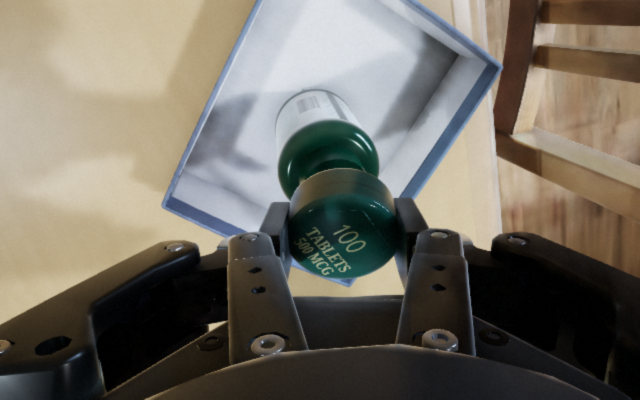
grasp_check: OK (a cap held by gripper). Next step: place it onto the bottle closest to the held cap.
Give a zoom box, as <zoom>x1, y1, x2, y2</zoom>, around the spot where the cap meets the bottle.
<zoom>200, 60, 420, 280</zoom>
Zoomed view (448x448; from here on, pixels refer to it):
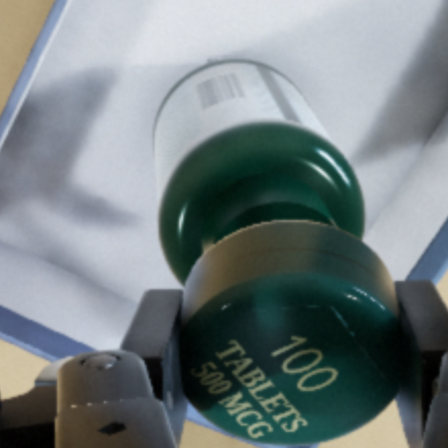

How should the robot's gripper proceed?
Tilt the cap's back end 10° to the right and 11° nearer to the camera, pivoting on its leading end. Move the cap 5.9 mm further from the camera. Then push it straight on.

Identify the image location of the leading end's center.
(288, 306)

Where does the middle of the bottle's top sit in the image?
(278, 269)

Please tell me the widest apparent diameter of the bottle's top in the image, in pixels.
144 px

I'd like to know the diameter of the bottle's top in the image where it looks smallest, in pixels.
129 px

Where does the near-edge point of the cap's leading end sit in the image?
(256, 222)

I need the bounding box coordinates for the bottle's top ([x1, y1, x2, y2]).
[206, 201, 348, 332]

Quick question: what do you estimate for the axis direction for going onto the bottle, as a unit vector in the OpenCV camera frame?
[-0.10, -0.42, 0.90]

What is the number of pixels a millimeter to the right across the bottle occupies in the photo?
4.6

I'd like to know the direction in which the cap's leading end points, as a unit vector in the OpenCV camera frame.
[0.01, -0.62, 0.78]

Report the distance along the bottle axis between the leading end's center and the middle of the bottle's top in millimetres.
28.9 mm

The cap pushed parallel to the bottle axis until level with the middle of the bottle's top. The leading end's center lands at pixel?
(268, 246)
